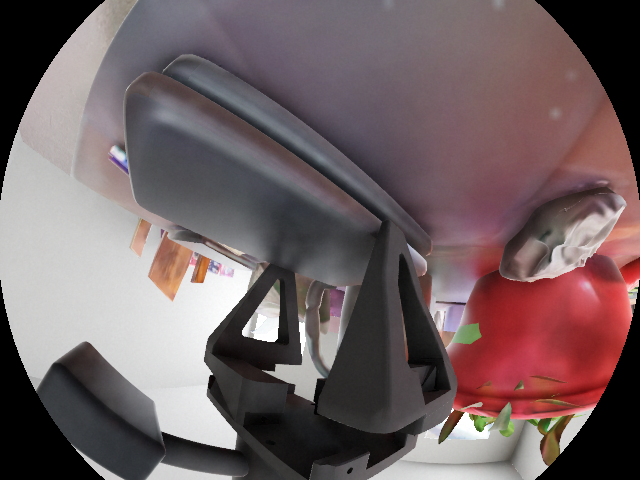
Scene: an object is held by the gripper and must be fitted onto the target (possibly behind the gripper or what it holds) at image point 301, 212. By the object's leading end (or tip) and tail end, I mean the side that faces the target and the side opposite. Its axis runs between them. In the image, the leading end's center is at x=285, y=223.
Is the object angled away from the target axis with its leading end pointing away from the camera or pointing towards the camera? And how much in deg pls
away, 6.8 deg
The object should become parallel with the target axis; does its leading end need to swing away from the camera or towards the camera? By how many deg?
towards, 6.8 deg
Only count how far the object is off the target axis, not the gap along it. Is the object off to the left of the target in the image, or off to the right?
It's off to the left.
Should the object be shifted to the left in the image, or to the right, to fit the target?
It should be shifted to the right.
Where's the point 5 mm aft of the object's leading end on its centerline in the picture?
x=283, y=231
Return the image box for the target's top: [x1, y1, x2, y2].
[147, 60, 435, 262]
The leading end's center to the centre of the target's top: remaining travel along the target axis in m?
0.0075 m
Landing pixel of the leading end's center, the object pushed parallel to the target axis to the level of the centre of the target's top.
x=289, y=209
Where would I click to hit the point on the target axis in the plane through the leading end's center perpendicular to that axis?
x=298, y=226
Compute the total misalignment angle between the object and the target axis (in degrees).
7.1 deg
